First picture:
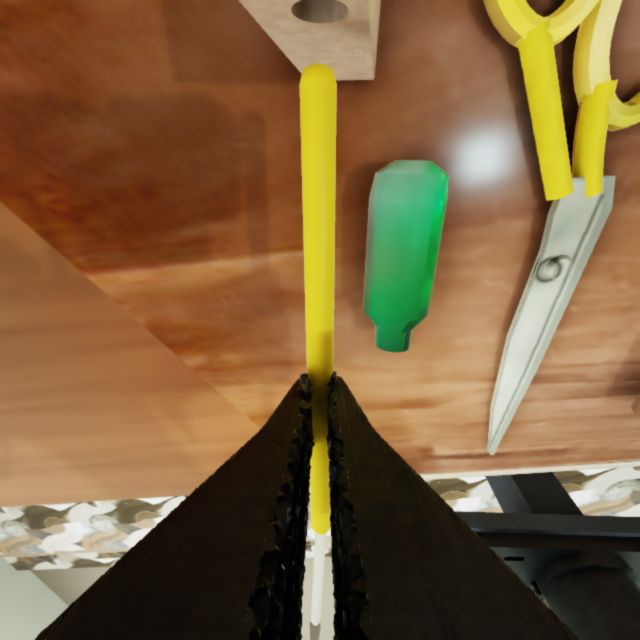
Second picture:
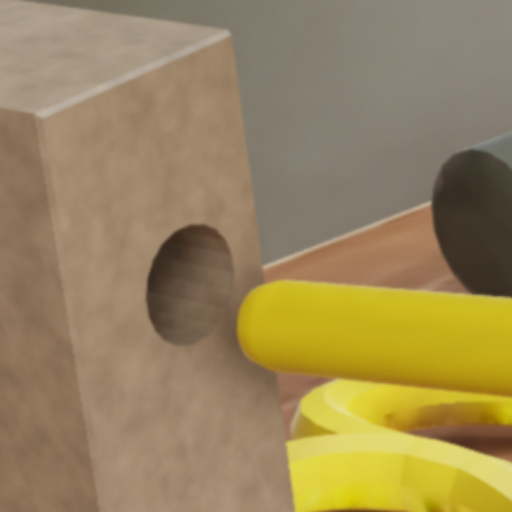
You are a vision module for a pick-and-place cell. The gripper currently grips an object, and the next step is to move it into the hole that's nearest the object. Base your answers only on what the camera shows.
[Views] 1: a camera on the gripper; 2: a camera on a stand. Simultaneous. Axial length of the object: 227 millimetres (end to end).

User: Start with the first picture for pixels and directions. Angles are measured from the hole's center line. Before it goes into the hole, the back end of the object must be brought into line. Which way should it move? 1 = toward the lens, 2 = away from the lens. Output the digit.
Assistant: 2

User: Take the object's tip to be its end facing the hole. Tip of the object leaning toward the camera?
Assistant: No

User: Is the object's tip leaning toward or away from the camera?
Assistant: It's leaning away from the camera.

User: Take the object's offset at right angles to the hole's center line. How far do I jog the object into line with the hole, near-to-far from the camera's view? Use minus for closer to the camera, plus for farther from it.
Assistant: -2 mm

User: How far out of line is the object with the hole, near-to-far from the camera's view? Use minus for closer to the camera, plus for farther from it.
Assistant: +2 mm
